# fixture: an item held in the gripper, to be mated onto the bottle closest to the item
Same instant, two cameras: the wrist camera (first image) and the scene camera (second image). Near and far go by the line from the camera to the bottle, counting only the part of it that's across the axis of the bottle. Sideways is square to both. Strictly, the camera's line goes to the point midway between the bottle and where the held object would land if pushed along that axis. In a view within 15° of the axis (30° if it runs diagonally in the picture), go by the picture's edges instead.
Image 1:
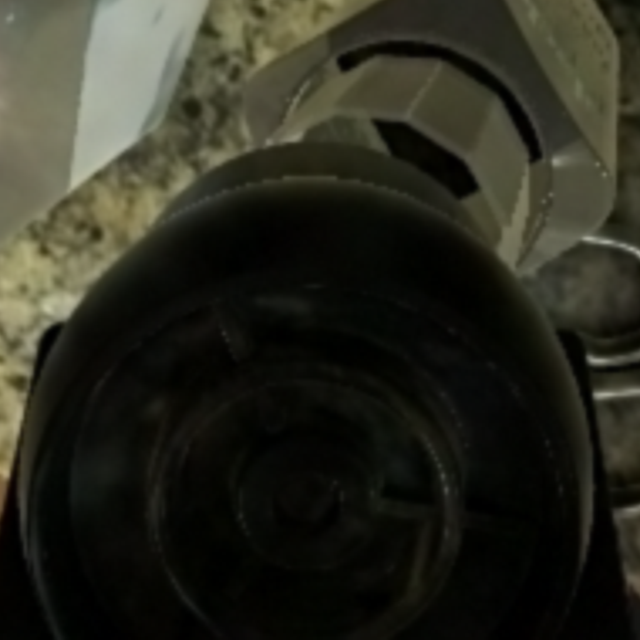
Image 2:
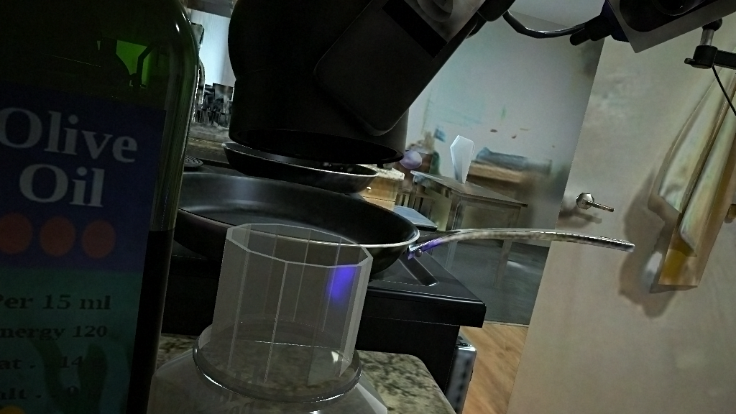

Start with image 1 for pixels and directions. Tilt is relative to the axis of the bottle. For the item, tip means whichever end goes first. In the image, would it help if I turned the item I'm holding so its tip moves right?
Yes

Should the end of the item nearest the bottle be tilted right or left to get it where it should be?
right

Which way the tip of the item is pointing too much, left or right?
It points too much to the left.

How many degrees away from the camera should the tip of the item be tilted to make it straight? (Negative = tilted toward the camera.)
-8°

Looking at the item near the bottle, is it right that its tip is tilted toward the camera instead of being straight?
No

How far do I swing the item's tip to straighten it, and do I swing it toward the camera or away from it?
8°, toward the camera
